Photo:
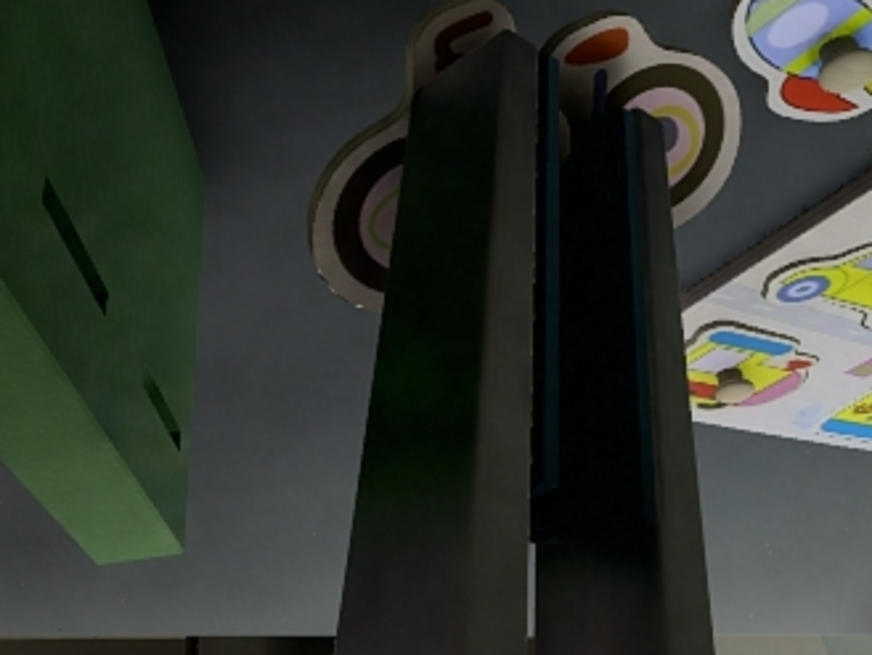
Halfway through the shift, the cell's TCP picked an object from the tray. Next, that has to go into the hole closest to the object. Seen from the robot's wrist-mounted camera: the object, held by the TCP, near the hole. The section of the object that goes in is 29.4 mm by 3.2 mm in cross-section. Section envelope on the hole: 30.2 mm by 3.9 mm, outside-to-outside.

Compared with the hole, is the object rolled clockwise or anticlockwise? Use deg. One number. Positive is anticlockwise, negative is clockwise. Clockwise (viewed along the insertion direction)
-28
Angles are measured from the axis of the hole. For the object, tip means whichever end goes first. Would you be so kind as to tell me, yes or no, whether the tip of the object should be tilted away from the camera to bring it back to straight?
Yes
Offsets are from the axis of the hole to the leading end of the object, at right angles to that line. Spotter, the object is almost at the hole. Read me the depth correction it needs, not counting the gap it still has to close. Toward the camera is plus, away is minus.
+2.7 mm
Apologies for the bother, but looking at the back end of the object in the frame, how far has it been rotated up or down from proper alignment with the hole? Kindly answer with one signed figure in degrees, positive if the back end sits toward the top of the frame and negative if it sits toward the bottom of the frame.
+8°
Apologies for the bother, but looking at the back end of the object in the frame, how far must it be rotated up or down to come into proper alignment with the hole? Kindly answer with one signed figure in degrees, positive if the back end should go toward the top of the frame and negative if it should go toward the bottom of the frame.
-8°
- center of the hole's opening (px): (78, 251)
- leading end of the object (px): (309, 242)
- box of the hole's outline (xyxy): [41, 174, 108, 317]
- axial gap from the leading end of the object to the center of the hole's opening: 30.4 mm
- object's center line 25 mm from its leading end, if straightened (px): (487, 223)
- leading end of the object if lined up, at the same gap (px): (306, 227)
